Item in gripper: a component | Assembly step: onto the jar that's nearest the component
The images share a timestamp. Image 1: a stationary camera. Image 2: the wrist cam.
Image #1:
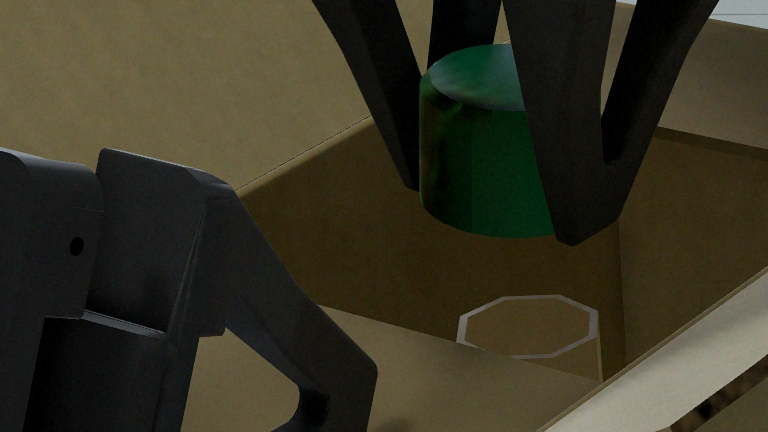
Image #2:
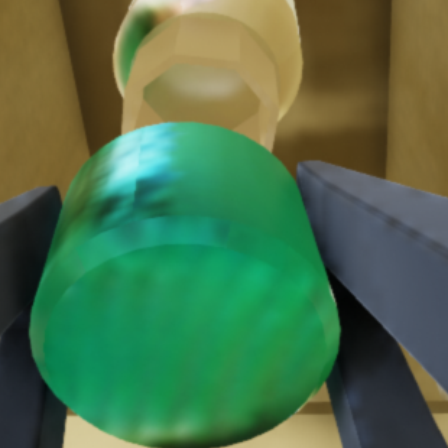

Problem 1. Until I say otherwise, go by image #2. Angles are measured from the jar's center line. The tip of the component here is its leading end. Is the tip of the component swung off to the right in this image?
No.
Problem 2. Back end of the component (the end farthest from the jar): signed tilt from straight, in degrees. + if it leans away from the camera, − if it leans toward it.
-2°
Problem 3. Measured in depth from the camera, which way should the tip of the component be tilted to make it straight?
Toward the camera
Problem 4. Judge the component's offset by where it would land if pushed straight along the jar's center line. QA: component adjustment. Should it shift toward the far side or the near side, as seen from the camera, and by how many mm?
Near side, 1.9 mm
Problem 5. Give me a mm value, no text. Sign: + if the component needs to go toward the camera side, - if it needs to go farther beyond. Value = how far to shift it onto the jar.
1.9
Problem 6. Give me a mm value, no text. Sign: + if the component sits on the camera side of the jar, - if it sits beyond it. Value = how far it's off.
-1.9
